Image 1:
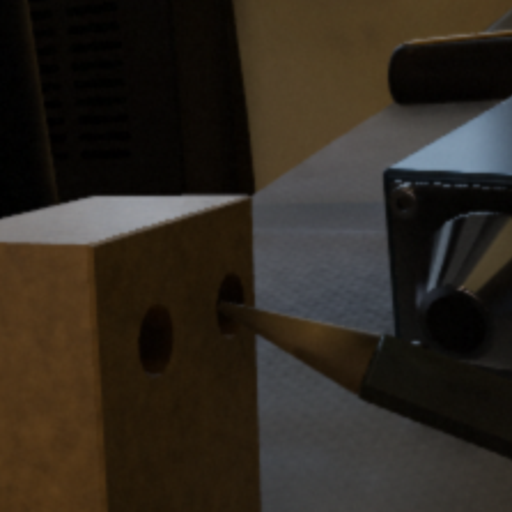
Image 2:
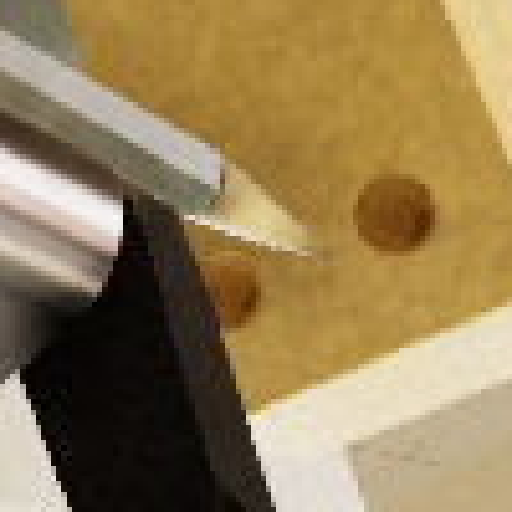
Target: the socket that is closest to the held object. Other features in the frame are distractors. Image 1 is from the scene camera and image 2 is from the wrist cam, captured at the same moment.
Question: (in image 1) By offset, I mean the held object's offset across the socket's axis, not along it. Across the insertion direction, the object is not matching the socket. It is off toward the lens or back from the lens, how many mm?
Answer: Back from the lens, 5.0 mm.
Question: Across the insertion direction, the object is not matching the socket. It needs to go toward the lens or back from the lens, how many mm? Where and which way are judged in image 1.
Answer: Toward the lens, 5.0 mm.
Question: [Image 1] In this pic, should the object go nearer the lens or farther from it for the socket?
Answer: Nearer
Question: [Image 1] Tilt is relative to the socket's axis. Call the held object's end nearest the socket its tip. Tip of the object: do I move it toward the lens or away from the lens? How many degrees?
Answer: Away from the lens, 17°
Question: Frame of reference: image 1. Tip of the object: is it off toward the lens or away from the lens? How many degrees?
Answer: Toward the lens, 17°
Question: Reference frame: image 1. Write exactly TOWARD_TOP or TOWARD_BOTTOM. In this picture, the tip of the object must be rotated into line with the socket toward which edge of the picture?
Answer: TOWARD_BOTTOM
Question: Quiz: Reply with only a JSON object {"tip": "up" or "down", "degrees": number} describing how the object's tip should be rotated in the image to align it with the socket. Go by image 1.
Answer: {"tip": "down", "degrees": 18}
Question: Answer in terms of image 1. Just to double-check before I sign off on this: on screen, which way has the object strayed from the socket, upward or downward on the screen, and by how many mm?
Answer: Upward, 4.1 mm
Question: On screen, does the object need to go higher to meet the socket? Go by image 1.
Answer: No
